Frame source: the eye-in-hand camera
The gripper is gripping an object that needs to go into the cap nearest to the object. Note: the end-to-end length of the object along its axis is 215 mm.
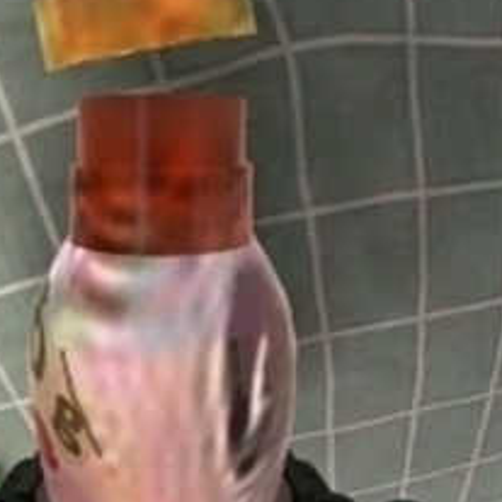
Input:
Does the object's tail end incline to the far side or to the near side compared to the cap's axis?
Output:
Near side
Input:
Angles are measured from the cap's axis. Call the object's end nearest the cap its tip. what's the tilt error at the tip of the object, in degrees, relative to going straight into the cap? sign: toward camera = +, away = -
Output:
-8°
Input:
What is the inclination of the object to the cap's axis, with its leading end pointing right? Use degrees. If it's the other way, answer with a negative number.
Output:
10
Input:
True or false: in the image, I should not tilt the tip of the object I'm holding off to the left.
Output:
False
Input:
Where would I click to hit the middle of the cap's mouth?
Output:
[150, 46]
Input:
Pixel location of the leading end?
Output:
[161, 95]
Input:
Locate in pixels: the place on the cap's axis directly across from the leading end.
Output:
[161, 95]
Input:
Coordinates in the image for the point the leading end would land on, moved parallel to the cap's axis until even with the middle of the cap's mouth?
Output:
[150, 46]
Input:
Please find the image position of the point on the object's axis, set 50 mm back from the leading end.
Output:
[163, 315]
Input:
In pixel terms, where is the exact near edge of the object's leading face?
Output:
[162, 89]
